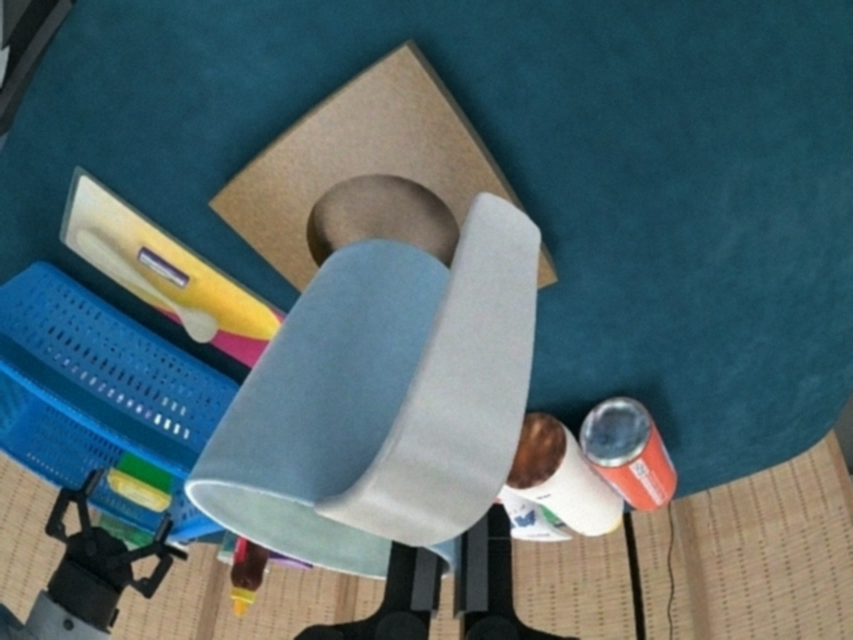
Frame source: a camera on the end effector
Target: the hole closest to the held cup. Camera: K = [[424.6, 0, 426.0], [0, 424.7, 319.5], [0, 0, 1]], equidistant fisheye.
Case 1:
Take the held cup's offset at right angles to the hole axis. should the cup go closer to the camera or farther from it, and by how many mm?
closer to the camera, 7.8 mm
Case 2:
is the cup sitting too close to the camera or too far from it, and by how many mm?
too far from the camera, 7.8 mm
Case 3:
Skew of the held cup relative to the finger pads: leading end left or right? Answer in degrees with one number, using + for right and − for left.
+5
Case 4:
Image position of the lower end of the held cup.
[390, 299]
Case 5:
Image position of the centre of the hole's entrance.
[382, 244]
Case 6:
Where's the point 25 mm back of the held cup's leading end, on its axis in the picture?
[376, 343]
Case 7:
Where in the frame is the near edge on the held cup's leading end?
[403, 240]
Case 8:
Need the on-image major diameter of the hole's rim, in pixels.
155
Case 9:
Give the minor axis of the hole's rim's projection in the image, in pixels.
126
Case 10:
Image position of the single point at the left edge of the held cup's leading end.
[319, 280]
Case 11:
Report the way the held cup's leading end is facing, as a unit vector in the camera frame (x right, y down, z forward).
[0.16, -0.70, 0.70]
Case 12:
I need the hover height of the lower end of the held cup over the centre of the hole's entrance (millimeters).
26.0
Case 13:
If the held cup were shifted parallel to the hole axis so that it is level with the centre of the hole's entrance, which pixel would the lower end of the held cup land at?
[397, 261]
